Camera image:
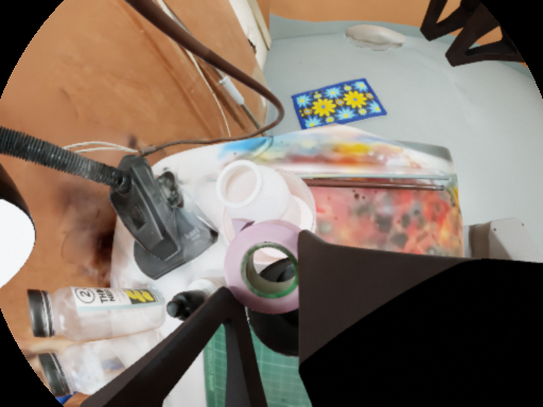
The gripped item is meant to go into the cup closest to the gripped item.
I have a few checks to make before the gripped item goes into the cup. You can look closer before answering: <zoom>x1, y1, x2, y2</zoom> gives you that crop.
<zoom>130, 77, 460, 407</zoom>
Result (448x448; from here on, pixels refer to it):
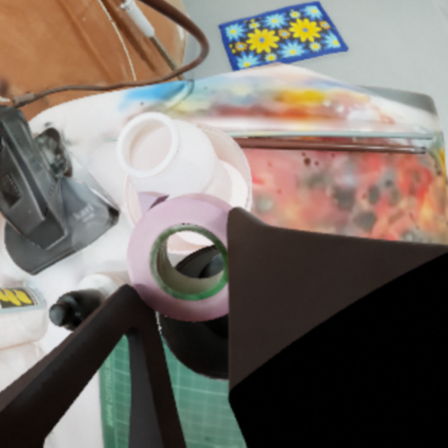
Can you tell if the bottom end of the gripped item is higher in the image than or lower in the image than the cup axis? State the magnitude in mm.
29.8 mm higher
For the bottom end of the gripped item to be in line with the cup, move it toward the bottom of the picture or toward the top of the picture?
down
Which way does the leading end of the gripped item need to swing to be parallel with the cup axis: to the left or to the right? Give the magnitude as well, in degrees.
3 degrees right
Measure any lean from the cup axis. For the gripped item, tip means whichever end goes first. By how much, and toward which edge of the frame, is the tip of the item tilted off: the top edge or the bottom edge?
14° toward the top edge
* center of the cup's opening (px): [227, 316]
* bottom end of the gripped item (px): [197, 249]
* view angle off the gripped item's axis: 19 degrees
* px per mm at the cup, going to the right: 2.3
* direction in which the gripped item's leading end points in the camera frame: [0.22, 0.03, 0.98]
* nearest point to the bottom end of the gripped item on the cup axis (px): [219, 328]
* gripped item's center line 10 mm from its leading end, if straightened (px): [189, 249]
